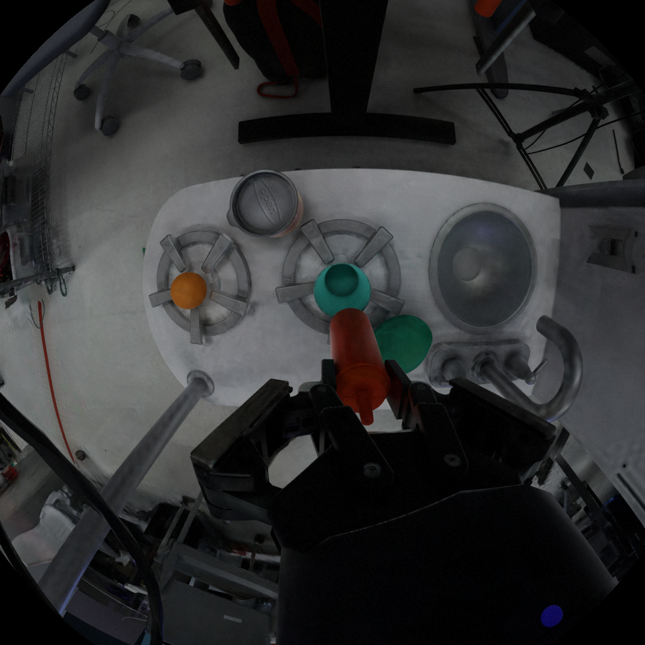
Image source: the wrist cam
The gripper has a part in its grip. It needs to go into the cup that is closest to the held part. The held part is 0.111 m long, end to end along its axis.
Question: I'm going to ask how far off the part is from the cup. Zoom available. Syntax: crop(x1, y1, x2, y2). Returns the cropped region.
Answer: crop(210, 250, 440, 480)
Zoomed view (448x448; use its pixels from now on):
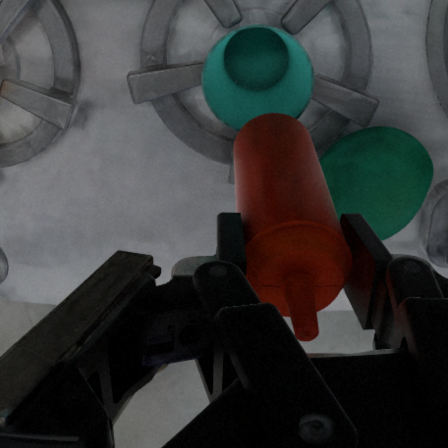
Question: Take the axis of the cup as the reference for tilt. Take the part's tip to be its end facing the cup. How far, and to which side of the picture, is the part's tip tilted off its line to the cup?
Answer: 3° to the left
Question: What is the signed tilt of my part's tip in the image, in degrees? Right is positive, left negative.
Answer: -3°
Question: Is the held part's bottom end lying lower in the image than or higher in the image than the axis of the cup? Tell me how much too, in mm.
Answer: Lower, 29.6 mm
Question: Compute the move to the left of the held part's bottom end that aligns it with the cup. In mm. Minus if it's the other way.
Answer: 7.1
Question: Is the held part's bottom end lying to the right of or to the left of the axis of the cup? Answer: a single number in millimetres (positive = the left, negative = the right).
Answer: -7.1
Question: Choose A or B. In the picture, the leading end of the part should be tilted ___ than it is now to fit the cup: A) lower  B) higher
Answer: A
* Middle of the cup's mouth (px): (258, 81)
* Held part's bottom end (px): (272, 148)
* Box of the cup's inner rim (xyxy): [204, 27, 311, 132]
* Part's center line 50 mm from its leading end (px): (284, 209)
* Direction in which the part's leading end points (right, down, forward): [0.01, -0.42, 0.91]
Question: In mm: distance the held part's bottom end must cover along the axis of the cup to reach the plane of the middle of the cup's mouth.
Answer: Can't tell exactly when looking along the axis: about 0 to 7 mm. A side view would settle it.
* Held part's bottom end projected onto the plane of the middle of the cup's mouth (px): (272, 147)
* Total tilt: 7 degrees
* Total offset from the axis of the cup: 30.4 mm
